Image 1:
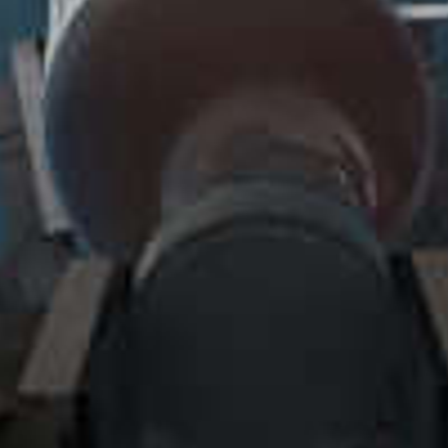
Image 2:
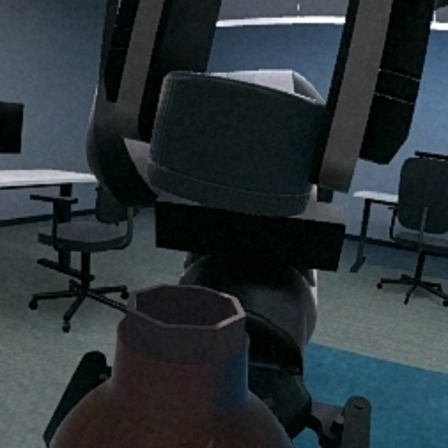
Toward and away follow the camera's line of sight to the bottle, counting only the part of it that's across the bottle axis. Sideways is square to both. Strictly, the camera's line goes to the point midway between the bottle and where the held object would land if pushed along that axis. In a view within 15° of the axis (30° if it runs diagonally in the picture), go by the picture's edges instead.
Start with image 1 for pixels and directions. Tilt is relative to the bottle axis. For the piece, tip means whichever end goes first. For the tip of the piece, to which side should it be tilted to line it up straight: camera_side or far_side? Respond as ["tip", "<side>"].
["tip", "camera_side"]
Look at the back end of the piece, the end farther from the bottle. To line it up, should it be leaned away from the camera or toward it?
Away
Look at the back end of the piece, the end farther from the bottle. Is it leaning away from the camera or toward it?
Toward it
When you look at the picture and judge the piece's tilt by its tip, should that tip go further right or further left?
The tip should go further left.
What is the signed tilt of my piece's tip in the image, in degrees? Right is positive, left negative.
6°
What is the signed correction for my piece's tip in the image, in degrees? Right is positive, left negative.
-6°
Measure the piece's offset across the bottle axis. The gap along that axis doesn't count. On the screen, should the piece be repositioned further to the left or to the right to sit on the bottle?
It should be repositioned further to the right.
